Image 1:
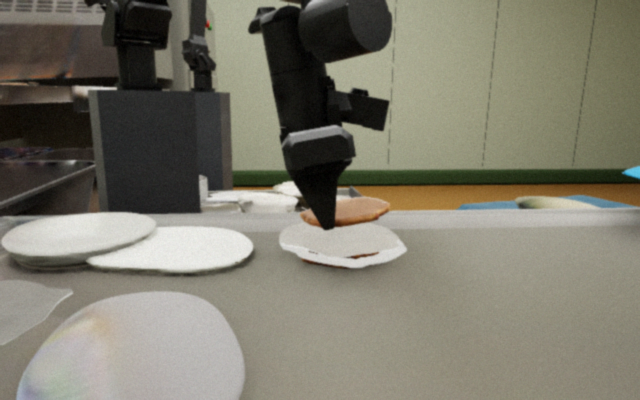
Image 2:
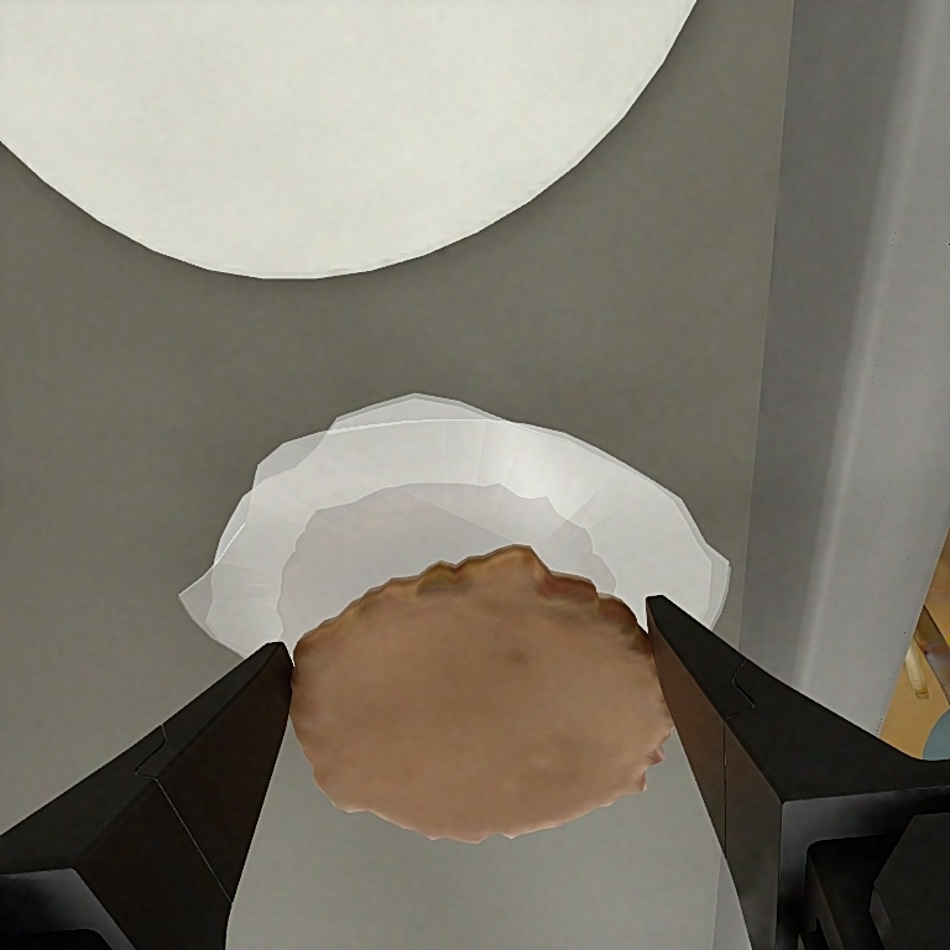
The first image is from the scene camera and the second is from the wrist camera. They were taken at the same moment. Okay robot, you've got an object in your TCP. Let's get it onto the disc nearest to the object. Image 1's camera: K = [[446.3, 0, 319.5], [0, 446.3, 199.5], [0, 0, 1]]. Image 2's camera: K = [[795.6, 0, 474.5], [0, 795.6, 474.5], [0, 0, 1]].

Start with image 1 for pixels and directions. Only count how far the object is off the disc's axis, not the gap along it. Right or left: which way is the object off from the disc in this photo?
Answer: It's off to the right.
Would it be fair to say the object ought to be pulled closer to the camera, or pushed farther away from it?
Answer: pulled
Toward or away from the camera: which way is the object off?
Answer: Away from the camera
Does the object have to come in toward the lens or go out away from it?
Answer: in
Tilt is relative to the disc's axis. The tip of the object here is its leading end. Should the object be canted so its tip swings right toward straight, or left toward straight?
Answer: Left
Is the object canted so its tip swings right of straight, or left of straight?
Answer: Right
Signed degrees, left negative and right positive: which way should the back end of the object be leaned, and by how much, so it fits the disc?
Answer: +10°
